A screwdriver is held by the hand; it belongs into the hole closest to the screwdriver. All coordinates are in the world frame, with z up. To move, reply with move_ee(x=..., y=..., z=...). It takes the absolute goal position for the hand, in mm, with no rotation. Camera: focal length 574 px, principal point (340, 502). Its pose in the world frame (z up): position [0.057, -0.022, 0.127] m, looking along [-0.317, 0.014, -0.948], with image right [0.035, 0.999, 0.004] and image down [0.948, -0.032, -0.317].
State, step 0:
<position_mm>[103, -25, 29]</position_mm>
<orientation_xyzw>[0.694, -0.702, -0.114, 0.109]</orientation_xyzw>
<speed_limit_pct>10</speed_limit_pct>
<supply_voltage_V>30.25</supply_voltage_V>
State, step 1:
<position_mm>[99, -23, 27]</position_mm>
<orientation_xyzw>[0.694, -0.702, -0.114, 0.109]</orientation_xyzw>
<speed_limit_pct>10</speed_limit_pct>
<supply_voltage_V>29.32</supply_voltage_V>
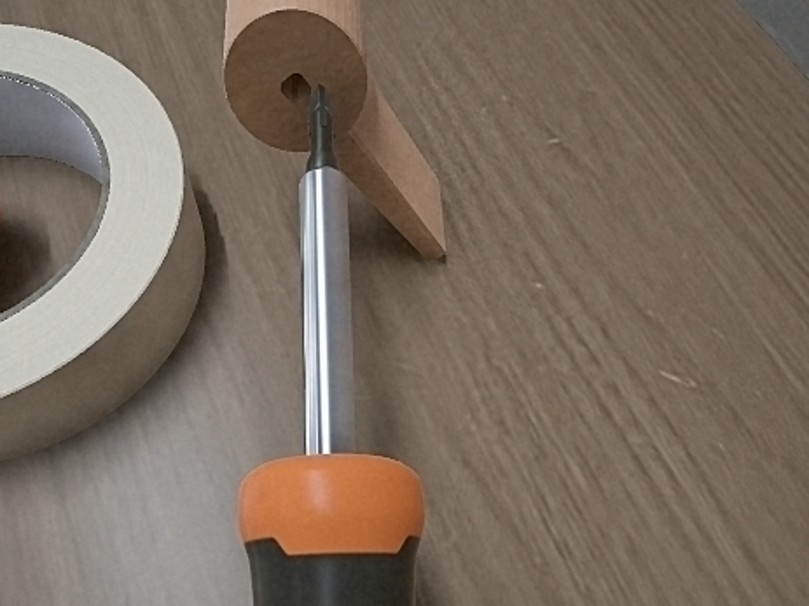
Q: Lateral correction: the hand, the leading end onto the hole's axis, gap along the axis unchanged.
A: move_ee(x=99, y=-28, z=22)
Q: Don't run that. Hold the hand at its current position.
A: move_ee(x=99, y=-23, z=27)
